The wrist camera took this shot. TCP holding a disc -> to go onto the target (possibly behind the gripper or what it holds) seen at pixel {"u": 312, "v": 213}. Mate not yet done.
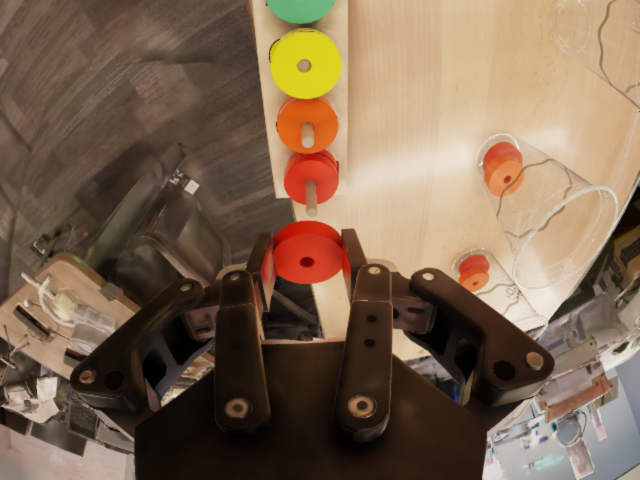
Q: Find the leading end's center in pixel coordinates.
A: (307, 247)

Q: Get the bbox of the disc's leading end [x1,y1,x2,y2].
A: [271, 219, 342, 270]

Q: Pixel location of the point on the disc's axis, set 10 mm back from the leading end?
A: (308, 261)

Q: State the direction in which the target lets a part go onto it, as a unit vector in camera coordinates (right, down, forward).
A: [-0.06, -0.69, 0.72]

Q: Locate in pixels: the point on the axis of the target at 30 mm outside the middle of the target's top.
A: (314, 249)

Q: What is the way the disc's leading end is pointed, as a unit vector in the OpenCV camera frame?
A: [-0.05, -0.69, 0.72]

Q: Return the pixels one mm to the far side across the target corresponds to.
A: 1.3

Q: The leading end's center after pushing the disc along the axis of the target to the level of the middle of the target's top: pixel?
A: (306, 211)

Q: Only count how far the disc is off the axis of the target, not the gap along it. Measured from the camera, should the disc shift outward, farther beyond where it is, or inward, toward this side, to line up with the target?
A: Outward

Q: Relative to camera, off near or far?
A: Near
